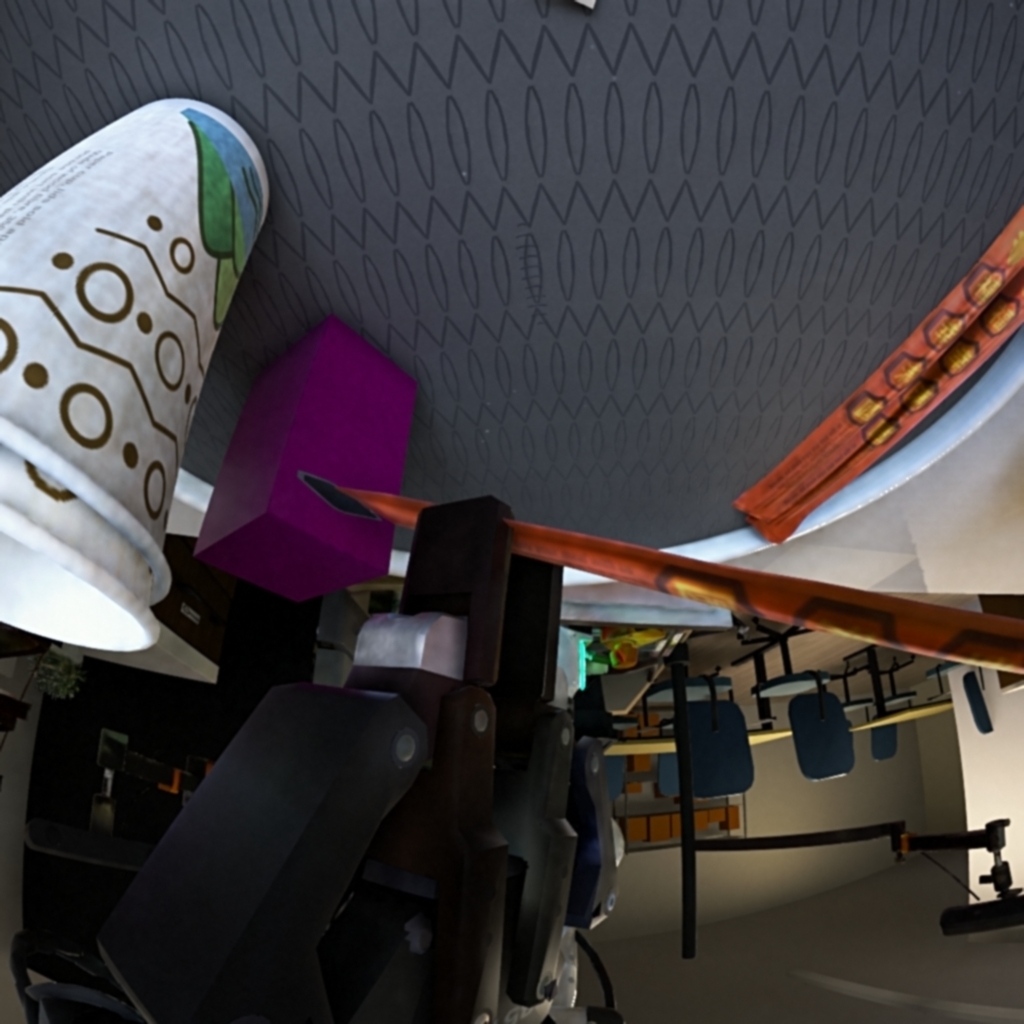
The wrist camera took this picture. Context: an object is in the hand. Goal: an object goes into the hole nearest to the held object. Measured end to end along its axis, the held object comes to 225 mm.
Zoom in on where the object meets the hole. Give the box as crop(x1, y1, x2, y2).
crop(160, 190, 600, 630)
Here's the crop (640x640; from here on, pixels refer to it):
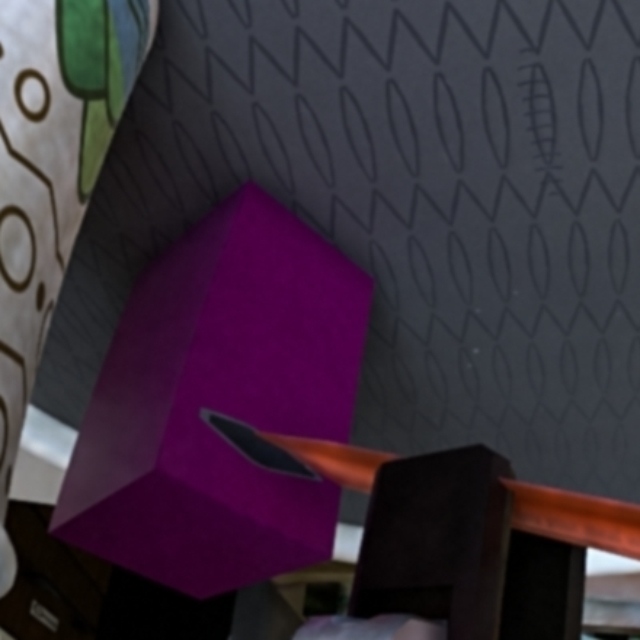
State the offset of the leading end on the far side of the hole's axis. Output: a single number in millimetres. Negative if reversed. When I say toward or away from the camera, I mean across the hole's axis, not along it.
+3
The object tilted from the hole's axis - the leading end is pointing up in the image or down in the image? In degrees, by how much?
Up, 21.7 degrees
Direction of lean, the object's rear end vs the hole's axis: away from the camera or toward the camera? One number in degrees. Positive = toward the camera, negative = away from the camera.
+14.1
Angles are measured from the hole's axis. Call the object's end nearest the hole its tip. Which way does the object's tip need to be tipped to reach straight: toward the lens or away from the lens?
Toward the lens, by 14.1°.
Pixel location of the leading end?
[299, 459]
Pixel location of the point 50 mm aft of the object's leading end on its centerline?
[491, 505]
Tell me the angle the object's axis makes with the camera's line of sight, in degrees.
37.8 degrees
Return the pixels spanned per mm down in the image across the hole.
5.0
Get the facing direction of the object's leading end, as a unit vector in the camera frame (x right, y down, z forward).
[-0.79, -0.15, 0.60]
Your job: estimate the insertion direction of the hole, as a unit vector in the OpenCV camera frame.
[-0.81, 0.28, 0.51]
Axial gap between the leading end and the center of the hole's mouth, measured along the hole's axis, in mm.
5 mm
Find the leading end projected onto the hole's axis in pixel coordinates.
[278, 443]
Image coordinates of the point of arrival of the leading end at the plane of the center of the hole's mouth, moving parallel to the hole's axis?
[284, 466]
